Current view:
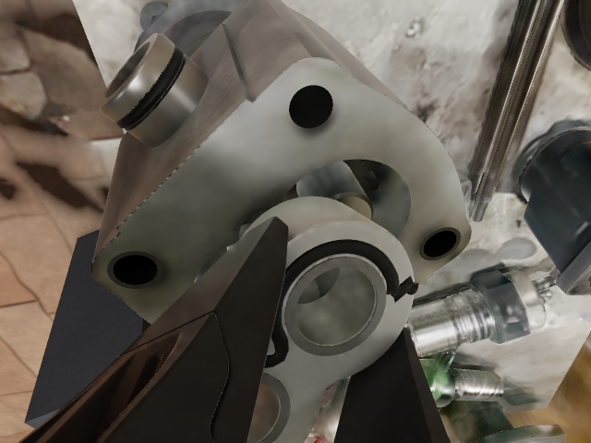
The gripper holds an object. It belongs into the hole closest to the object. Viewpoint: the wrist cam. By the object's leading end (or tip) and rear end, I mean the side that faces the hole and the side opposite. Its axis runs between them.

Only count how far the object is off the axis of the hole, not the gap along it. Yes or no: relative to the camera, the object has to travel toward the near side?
Yes

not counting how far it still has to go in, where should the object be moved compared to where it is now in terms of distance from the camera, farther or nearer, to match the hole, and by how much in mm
nearer, 2 mm

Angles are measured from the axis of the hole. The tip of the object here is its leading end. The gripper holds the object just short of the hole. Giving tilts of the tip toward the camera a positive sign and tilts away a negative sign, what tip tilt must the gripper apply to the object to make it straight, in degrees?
+19°

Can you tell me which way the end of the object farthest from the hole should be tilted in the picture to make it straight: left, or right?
Left

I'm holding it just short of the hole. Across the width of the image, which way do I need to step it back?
To the right.

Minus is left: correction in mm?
14 mm

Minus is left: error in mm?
-14 mm
